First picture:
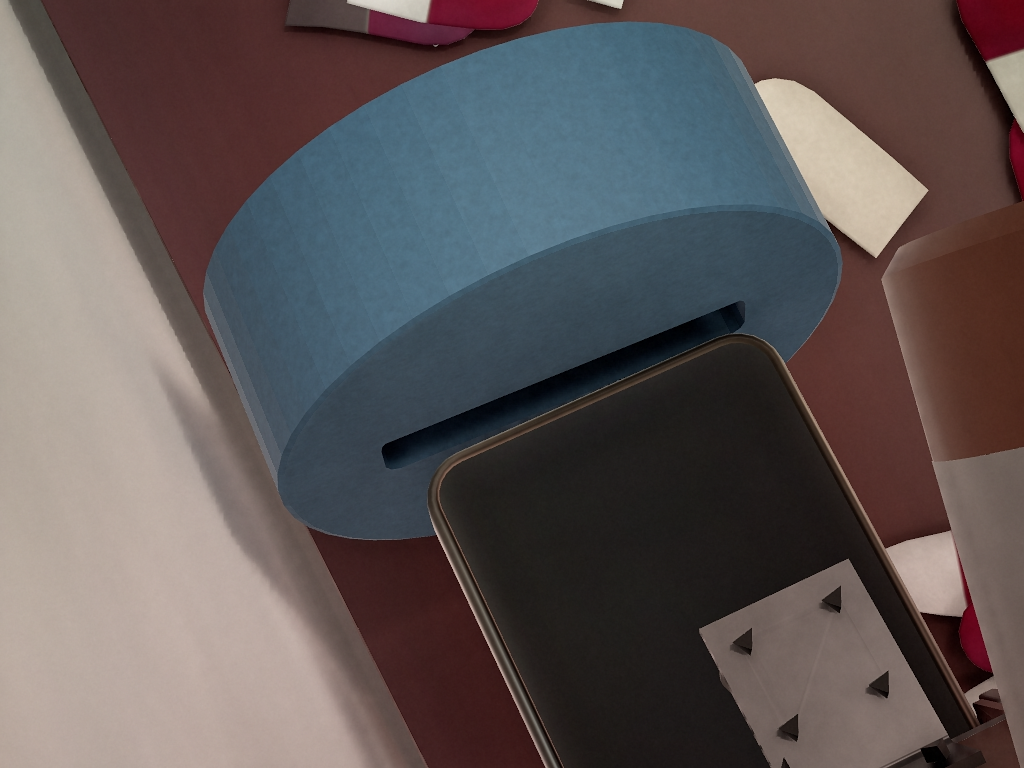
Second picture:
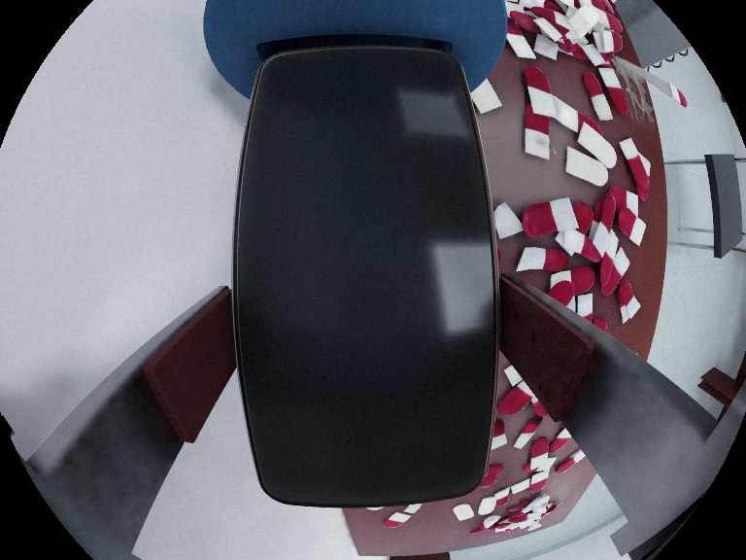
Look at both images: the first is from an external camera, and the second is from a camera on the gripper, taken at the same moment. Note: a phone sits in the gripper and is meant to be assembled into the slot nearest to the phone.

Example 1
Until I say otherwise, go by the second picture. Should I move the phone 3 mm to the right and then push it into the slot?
No. That move goes the wrong way. Shift the phone 3 mm to the left. Then guide it straight in.
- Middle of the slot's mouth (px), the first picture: (565, 386)
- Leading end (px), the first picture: (587, 402)
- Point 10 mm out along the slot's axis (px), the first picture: (584, 426)
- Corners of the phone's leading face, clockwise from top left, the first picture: (432, 459), (738, 323), (738, 347), (437, 480)
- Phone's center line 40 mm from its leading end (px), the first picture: (671, 567)
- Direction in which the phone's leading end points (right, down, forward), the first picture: [-0.41, -0.83, 0.38]
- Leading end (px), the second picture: (360, 53)
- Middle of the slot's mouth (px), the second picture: (353, 47)
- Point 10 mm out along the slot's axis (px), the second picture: (352, 61)
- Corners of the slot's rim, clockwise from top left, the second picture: (254, 44), (454, 42), (445, 66), (263, 67)
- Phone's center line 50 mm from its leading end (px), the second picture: (361, 152)
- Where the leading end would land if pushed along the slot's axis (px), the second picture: (360, 46)
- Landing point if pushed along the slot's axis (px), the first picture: (577, 380)
